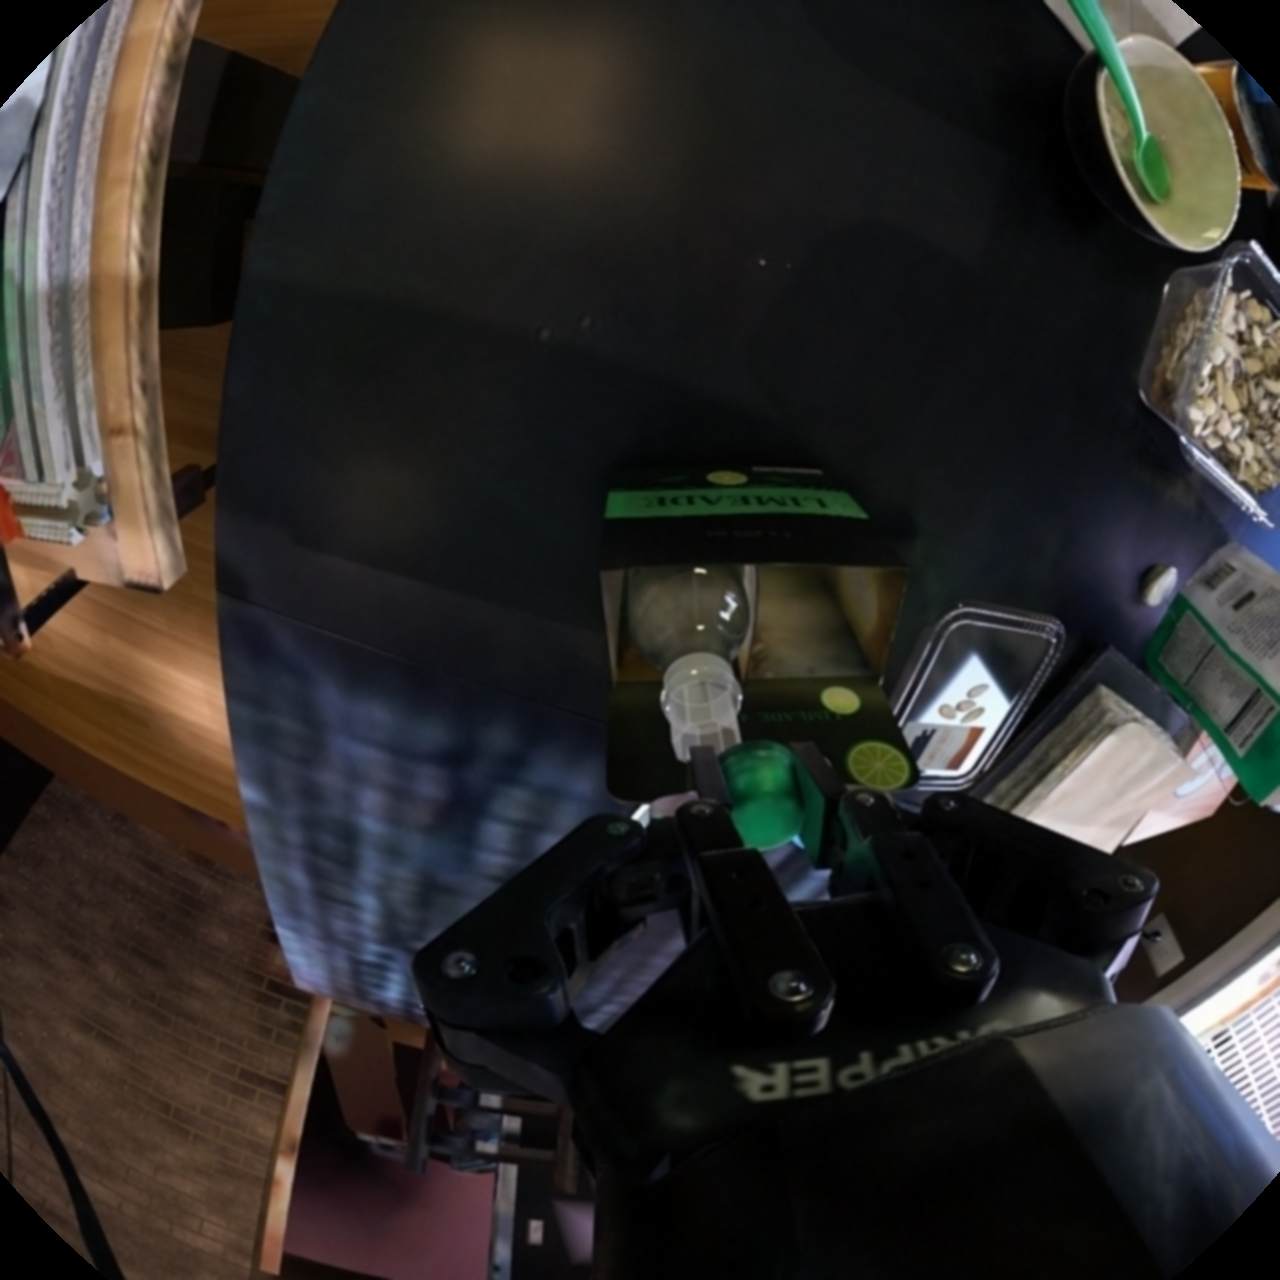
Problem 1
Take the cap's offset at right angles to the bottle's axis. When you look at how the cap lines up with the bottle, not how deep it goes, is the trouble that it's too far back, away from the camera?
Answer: Yes

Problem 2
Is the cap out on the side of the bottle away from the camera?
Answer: Yes

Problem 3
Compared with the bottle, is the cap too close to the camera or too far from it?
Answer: Too far

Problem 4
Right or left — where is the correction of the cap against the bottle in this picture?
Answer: Left

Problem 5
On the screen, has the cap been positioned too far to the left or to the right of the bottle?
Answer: It has been positioned too far to the right.

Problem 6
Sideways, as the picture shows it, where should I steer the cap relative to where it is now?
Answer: Further left
